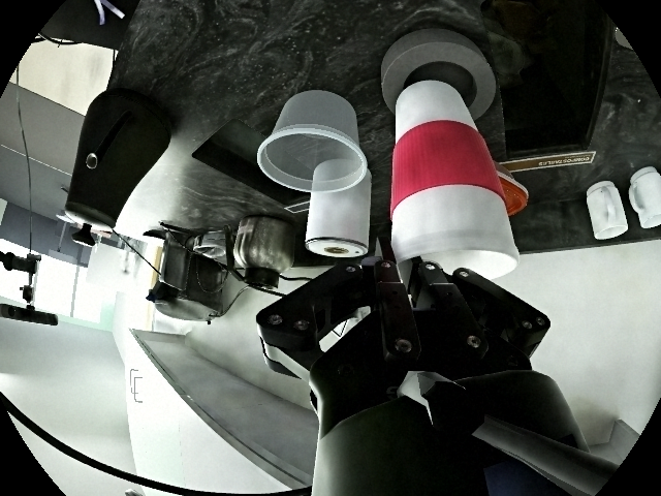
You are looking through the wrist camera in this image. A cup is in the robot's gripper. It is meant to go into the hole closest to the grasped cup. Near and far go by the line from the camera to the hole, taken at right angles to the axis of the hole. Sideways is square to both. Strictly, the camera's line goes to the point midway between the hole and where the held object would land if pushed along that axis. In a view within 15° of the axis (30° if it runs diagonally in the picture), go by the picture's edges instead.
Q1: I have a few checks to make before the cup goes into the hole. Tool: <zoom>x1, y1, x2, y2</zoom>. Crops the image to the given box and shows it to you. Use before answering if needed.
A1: <zoom>280, 0, 650, 370</zoom>
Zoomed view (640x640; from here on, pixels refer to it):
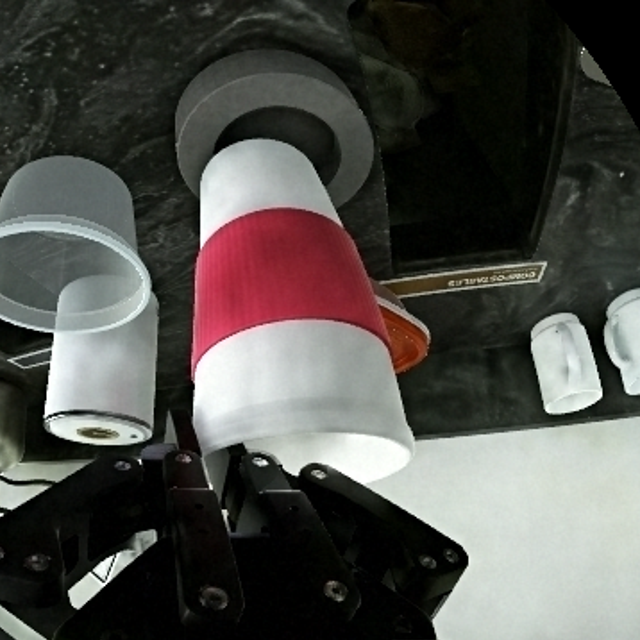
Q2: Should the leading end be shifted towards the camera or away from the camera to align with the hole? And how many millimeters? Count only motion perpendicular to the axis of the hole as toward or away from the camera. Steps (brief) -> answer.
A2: Leading end at [259, 186], hole at [278, 159]
Gap along the axis ≈ 3.9 mm
Pushed straight in, it lands at [258, 182]
Its miss has a component of 19.4 px away from the camera
Scale that way ≈ 1.32 px/mm
Offset = 19.4 / 1.32 = 14.7 mm
=> towards, 14.7 mm
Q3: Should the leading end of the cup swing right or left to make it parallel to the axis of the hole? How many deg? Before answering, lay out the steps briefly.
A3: Leading end at [259, 186]
50 mm back along its center line: [273, 248]
If it were straight, that would be at [272, 253]
The difference has a component of 2.8 px right
At about 1.95 px/mm, that's 2.8 / 1.95 = 1.4 mm
Its rear end leans asin(1.4 / 50) = 2° that way, so its leading end points left
=> right, 2 degrees
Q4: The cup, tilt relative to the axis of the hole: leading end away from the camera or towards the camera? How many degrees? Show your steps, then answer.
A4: If it were straight, the cup would be seen about 43° from end-on
It's seen about 39° from end-on
Its rear end leans 43 - 39 = 4° towards the camera, so its leading end points away from the camera
=> away, 4 degrees
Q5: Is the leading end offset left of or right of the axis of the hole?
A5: left
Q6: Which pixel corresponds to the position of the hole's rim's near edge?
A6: [264, 107]
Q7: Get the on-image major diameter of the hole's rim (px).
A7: 128 px
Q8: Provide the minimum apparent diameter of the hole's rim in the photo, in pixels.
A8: 98 px
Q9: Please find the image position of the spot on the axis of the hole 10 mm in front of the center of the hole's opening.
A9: [281, 170]
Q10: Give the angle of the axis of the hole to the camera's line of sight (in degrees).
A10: 40 degrees
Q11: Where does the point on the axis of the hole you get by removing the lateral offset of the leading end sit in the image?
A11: [279, 163]
